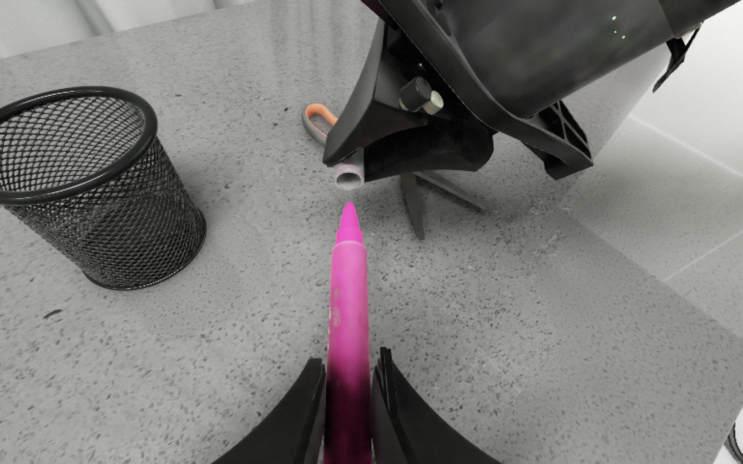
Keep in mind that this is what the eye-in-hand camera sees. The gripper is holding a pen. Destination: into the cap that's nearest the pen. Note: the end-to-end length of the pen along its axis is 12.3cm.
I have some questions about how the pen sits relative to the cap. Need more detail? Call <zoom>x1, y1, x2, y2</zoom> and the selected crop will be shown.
<zoom>280, 140, 420, 280</zoom>
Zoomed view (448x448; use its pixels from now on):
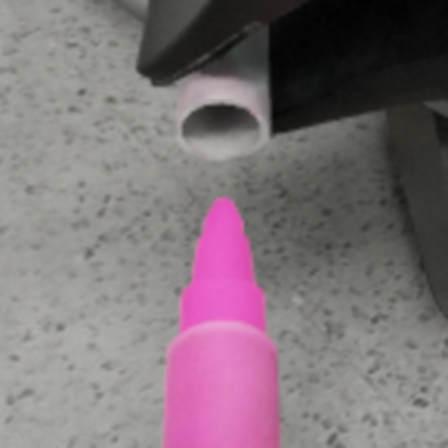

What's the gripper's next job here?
Shift the pen 0.52 cm further from the camera. Then push it straight in.

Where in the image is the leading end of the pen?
(223, 199)

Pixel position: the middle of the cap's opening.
(221, 130)

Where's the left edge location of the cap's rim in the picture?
(181, 130)

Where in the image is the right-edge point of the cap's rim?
(261, 131)

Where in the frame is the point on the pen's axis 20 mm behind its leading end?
(223, 317)

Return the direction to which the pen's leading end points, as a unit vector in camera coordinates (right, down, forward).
[-0.03, -0.84, 0.54]

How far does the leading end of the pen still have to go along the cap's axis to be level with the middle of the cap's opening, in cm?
1.79 cm

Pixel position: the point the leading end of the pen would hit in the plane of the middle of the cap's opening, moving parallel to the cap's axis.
(224, 108)

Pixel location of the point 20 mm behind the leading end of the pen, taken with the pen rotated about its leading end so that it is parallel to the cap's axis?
(223, 316)
